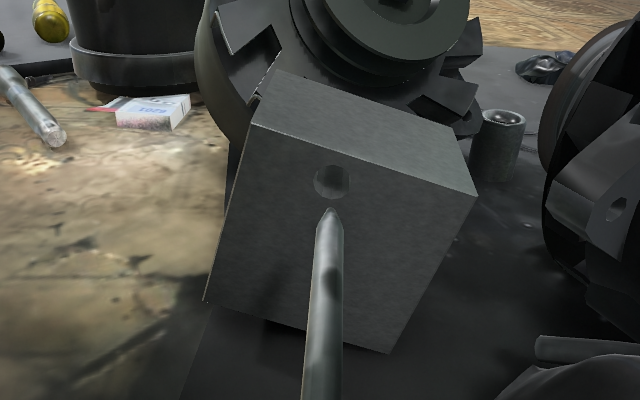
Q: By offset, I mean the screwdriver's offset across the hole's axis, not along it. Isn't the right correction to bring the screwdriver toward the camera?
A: No

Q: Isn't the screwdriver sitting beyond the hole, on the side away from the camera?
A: No

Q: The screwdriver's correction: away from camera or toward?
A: Away from the camera.
